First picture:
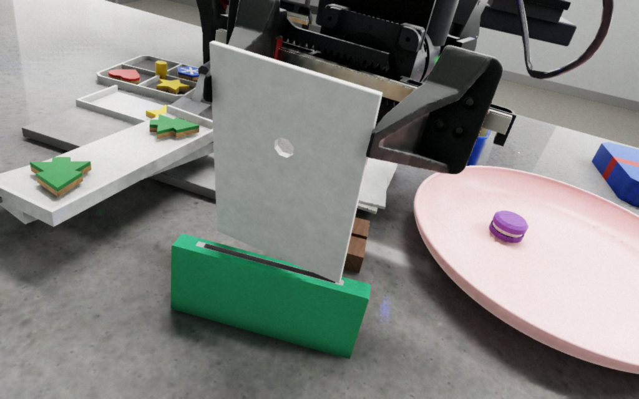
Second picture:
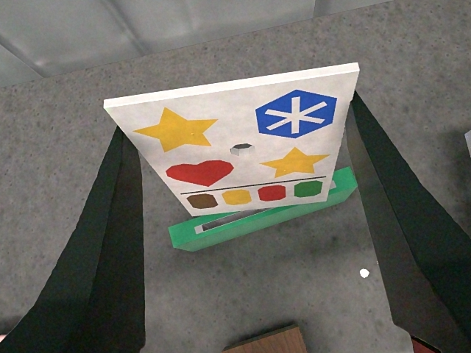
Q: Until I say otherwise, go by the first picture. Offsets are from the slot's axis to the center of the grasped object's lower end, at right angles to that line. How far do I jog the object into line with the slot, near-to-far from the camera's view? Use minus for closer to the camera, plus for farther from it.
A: +1.0 mm

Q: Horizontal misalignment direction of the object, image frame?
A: right

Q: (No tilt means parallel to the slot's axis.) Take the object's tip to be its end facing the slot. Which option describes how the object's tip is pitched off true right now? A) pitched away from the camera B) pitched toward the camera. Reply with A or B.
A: A

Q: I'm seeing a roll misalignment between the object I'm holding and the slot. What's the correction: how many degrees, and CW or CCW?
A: 12° CCW

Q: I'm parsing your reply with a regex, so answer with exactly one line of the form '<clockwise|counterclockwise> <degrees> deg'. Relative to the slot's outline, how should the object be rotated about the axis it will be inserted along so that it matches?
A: counterclockwise 12 deg

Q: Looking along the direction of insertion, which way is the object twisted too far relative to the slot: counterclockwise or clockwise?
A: clockwise

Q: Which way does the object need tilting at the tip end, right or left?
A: Left
